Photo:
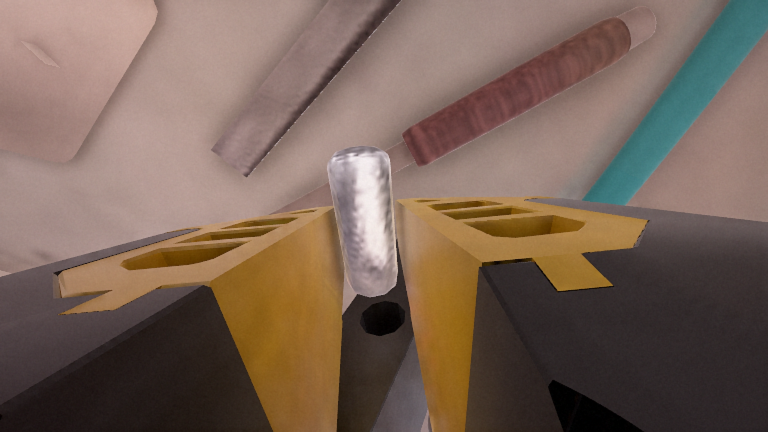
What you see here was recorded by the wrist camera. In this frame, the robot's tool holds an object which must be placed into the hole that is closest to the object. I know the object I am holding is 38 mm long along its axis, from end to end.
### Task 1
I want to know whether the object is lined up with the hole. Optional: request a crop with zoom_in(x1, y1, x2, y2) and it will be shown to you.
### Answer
zoom_in(230, 70, 590, 430)
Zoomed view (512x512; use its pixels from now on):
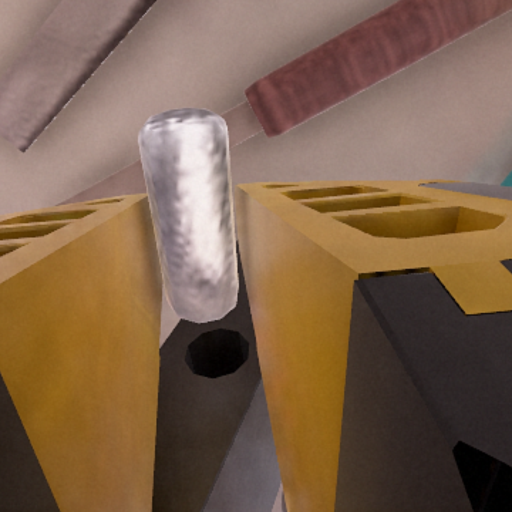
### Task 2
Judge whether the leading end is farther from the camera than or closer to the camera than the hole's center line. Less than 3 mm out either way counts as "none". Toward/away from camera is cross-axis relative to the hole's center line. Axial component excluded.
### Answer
Closer
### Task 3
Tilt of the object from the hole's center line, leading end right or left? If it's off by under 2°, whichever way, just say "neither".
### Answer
Left
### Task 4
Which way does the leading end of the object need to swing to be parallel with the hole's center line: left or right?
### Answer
Right
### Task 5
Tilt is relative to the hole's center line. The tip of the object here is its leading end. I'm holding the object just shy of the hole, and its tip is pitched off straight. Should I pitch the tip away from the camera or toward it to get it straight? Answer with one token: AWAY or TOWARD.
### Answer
TOWARD
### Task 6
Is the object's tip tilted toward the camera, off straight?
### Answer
No.
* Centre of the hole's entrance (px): (217, 351)
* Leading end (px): (204, 303)
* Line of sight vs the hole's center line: 46°
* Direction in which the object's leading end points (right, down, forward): [0.08, 0.86, 0.51]
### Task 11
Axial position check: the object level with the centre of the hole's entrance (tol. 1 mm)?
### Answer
No
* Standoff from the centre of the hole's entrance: 18.0 mm
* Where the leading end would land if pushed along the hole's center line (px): (219, 369)
